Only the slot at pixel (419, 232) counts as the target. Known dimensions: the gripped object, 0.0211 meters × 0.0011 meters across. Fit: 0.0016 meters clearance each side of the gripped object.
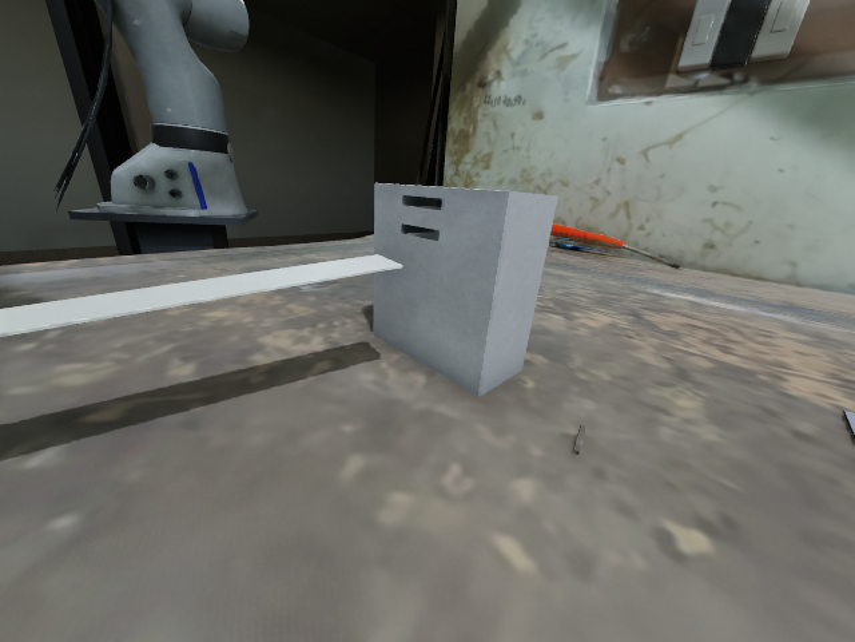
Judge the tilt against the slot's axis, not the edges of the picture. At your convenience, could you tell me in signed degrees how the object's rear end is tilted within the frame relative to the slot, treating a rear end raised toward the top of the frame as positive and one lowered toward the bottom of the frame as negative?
-3°
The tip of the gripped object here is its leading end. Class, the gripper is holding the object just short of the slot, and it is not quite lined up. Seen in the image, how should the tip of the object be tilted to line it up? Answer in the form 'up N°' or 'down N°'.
down 3°
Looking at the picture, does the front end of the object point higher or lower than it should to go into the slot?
higher
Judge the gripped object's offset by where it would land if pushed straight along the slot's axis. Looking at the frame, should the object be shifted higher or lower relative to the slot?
Higher
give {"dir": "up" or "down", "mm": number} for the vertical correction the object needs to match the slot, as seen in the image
{"dir": "up", "mm": 11}
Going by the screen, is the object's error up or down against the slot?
The error is down on the screen.
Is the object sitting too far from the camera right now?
No
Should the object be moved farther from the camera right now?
Yes
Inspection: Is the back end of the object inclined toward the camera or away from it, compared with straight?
The back end is inclined 11° away from the camera.
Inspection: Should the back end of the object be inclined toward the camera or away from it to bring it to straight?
The back end should be inclined 11° toward the camera.
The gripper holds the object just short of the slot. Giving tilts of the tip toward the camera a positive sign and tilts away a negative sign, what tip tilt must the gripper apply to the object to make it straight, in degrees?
-11°
